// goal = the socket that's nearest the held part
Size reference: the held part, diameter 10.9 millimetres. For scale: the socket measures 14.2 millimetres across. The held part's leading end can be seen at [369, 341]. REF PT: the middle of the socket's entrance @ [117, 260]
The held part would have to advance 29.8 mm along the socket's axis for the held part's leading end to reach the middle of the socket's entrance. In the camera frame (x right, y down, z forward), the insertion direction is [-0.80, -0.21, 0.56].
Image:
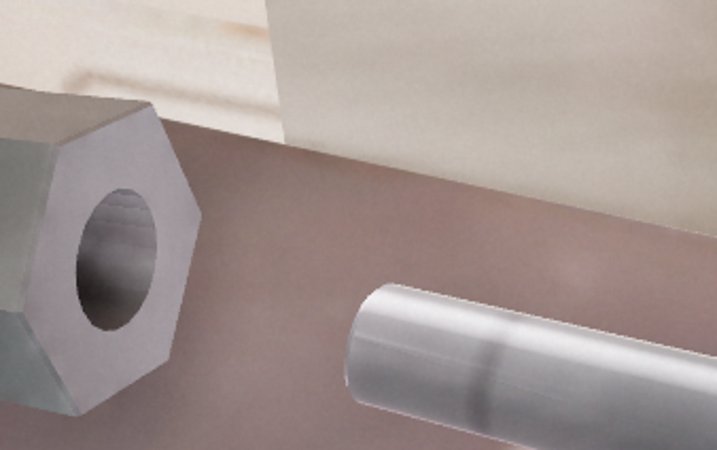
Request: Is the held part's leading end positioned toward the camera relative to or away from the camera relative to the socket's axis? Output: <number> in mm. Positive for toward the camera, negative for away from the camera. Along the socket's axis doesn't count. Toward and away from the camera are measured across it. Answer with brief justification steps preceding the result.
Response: Leading end at [369, 341], socket at [117, 260]
Gap along the axis ≈ 29.8 mm
Pushed straight in, it lands at [99, 296]
Its miss has a component of 12.4 px toward the camera
Scale that way ≈ 5.58 px/mm
Offset = 12.4 / 5.58 = 2.2 mm
Final answer: 2.2
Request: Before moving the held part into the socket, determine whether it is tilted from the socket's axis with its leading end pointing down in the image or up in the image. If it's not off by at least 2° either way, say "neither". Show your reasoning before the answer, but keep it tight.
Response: Leading end at [369, 341]
20 mm back along its center line: [583, 395]
If it were straight, that would be at [585, 378]
The difference has a component of 17.0 px down in the image
At about 12.03 px/mm, that's 17.0 / 12.03 = 1.4 mm
Its back end leans asin(1.4 / 20) = 4° that way, so its leading end points up in the image
Final answer: Up
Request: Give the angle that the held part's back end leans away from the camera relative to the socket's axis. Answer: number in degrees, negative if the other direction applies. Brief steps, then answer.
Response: Leading end at [369, 341]
20 mm back along its center line: [583, 395]
If it were straight, that would be at [585, 378]
The difference has a component of 2.9 px away from the camera
At about 3.99 px/mm, that's 2.9 / 3.99 = 0.7 mm
Its back end leans asin(0.7 / 20) = 2° that way, so its leading end points toward the camera
Final answer: 2
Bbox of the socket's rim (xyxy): [75, 189, 156, 330]
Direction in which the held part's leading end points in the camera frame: [-0.80, -0.28, 0.52]
